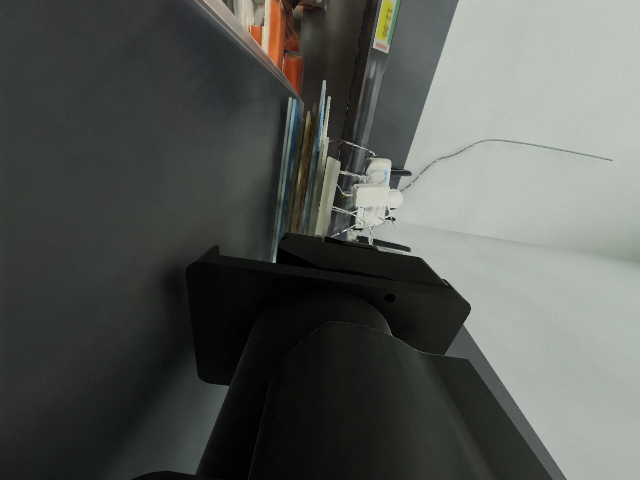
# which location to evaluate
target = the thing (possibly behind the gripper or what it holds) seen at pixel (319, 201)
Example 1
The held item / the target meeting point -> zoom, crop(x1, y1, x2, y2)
crop(120, 40, 430, 350)
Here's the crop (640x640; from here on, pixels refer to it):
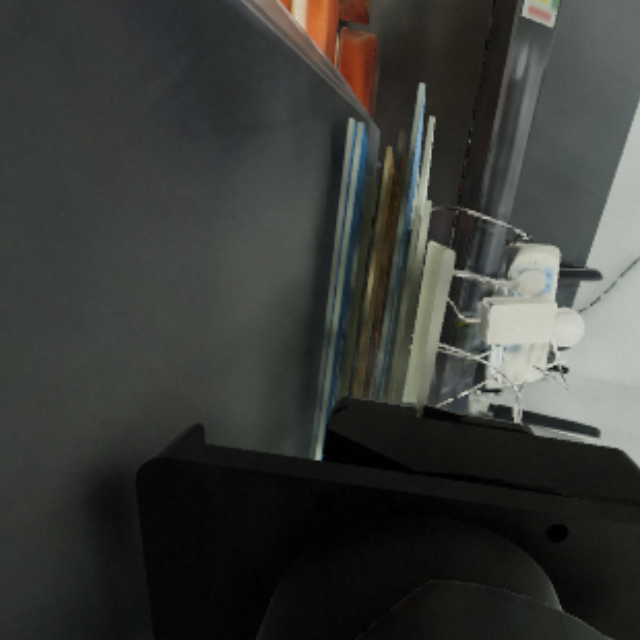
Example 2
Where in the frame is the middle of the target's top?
(411, 333)
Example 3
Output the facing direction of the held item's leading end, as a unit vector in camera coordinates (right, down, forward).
[-0.99, -0.15, -0.05]
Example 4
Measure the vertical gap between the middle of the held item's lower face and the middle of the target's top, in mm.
3.8
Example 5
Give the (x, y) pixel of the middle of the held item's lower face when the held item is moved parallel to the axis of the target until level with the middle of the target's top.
(407, 360)
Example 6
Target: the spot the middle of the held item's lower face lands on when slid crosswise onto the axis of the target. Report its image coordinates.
(417, 334)
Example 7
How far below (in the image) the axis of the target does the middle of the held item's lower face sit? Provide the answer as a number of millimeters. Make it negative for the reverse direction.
16.6
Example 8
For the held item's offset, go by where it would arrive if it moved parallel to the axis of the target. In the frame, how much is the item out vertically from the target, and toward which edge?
16.6 mm, toward the bottom edge
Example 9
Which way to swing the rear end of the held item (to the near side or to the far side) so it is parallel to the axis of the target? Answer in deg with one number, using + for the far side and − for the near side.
-1
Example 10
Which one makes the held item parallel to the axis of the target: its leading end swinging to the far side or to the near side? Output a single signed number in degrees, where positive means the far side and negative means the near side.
1
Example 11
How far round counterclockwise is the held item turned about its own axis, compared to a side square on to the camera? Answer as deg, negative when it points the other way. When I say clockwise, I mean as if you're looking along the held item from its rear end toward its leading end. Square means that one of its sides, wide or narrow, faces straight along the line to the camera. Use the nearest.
16
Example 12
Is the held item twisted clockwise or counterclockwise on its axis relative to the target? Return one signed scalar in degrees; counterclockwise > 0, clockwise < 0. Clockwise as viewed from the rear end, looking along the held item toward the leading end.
17
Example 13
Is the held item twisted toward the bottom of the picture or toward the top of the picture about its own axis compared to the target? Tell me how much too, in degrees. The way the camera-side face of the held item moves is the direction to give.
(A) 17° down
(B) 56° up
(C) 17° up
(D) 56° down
A
